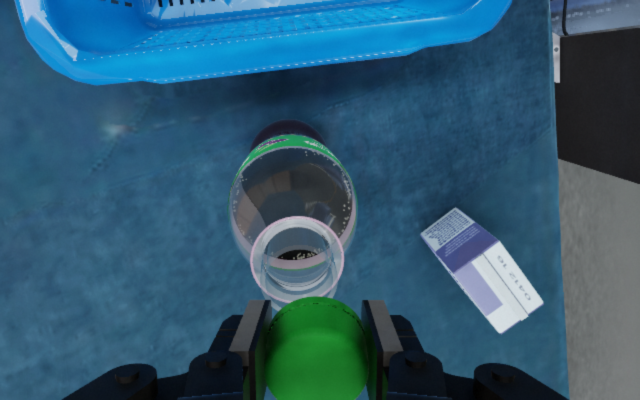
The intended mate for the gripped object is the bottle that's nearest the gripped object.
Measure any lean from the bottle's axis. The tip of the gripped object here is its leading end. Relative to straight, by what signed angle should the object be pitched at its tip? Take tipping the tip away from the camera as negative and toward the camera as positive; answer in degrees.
-4°

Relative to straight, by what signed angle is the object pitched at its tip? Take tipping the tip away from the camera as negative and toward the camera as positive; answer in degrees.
+4°

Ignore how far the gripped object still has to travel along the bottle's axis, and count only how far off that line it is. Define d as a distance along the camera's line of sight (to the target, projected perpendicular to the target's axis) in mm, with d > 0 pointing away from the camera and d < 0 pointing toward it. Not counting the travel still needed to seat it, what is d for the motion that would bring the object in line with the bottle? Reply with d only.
-16.3

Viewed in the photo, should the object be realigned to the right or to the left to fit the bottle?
Left

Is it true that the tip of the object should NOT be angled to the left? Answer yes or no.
no

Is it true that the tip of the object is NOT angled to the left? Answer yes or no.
yes

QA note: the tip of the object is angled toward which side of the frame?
Right
